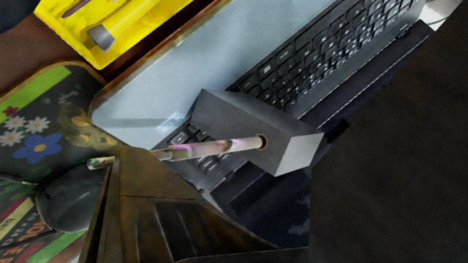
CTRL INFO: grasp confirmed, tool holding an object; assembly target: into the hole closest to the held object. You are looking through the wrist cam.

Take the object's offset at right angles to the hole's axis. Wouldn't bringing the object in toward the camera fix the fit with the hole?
No

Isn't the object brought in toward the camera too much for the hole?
Yes
